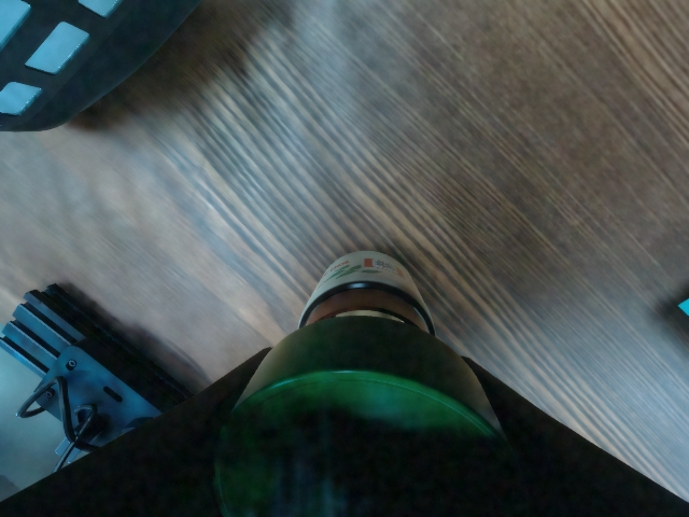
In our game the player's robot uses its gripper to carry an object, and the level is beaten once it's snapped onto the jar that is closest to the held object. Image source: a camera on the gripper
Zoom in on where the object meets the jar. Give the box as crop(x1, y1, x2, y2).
crop(190, 170, 530, 510)
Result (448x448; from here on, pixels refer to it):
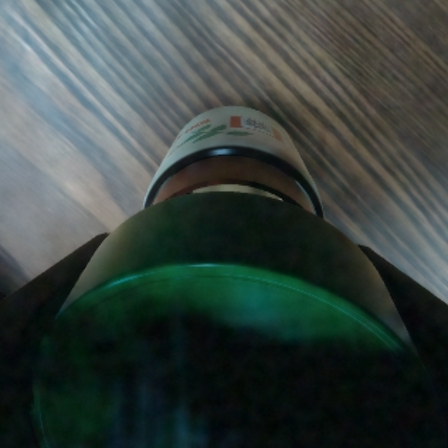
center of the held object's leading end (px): (229, 333)
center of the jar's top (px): (230, 269)
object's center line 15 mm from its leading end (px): (225, 406)
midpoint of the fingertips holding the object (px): (229, 260)
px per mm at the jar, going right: 3.3
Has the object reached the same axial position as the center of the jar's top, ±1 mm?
no
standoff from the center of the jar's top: 30.2 mm
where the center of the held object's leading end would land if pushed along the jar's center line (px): (231, 247)
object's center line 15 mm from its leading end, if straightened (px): (227, 405)
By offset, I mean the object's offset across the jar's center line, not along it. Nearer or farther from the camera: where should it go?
farther
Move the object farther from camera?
Yes
